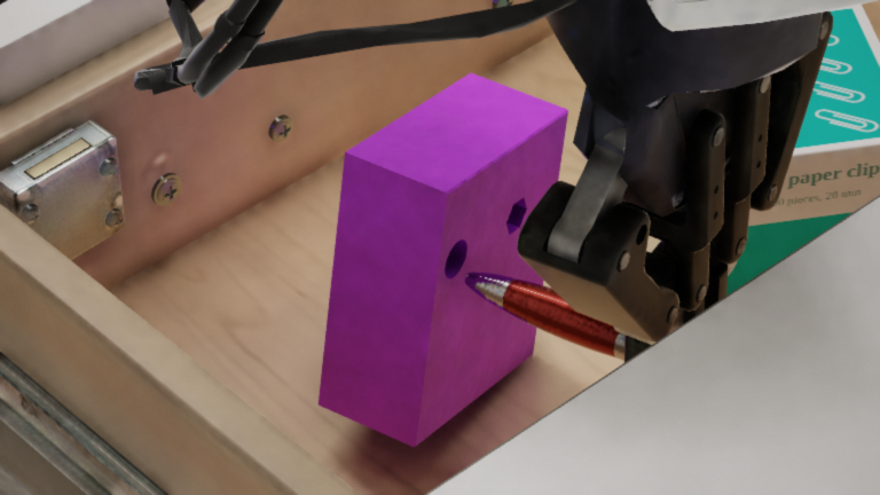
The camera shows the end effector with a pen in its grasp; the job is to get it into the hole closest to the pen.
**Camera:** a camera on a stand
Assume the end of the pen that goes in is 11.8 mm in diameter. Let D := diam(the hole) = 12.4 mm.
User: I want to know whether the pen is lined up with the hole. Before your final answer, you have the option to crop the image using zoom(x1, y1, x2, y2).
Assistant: zoom(410, 200, 590, 380)
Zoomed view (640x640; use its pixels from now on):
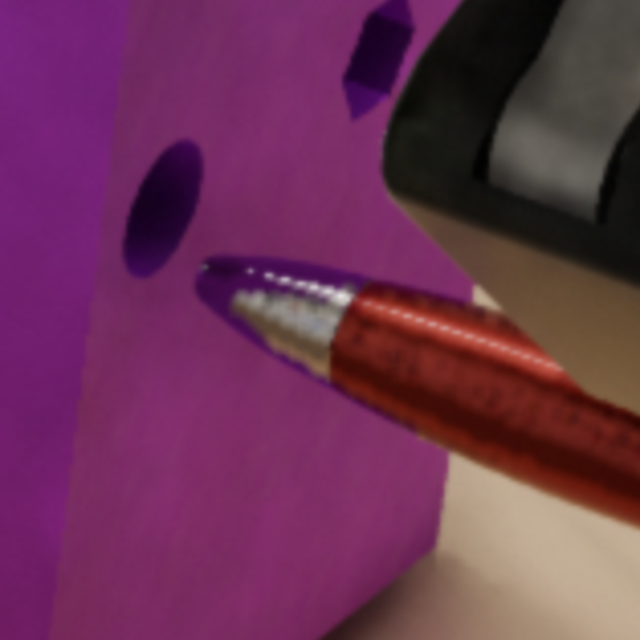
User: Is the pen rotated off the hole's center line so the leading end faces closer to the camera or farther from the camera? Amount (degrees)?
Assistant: farther, 0.7 deg
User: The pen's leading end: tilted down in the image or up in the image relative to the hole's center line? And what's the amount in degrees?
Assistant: down, 0.6 deg
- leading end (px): (203, 275)
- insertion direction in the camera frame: [-0.84, -0.34, 0.42]
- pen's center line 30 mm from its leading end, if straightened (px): (513, 402)
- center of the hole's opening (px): (163, 209)
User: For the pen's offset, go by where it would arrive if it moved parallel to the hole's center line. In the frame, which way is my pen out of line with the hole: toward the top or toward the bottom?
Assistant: bottom
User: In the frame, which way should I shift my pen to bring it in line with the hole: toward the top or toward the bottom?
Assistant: top
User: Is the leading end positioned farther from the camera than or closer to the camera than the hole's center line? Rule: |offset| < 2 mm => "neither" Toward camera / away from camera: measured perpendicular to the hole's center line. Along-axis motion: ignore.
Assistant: farther
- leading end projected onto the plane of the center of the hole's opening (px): (158, 256)
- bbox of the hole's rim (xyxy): [123, 139, 202, 278]
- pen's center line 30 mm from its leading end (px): (513, 398)
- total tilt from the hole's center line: 0.9 deg
